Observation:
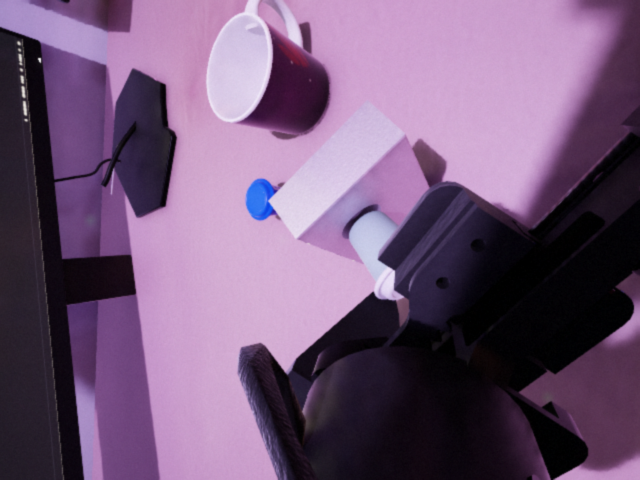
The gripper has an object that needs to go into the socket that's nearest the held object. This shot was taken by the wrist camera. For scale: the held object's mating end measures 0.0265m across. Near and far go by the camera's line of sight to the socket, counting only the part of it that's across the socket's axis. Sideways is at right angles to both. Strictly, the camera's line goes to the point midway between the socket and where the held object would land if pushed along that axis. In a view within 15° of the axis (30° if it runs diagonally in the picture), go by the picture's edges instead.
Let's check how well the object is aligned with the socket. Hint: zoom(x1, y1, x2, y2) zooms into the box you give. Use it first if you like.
zoom(320, 150, 420, 250)
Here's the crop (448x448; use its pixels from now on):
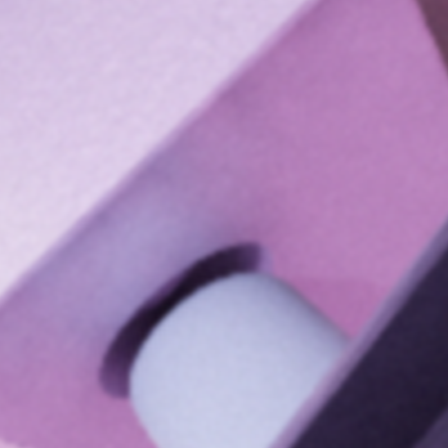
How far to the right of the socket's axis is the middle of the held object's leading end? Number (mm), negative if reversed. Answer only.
0.3
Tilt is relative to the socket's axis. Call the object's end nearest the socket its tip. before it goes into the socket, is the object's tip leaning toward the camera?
no
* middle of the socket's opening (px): (187, 323)
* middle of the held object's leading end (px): (206, 342)
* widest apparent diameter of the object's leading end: 196 px
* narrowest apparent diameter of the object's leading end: 100 px
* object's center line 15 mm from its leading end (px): (277, 423)
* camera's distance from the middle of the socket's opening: 19.2 cm
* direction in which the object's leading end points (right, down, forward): [-0.49, -0.67, 0.56]
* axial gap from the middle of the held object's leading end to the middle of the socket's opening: 3.8 mm
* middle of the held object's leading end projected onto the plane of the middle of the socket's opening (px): (188, 321)
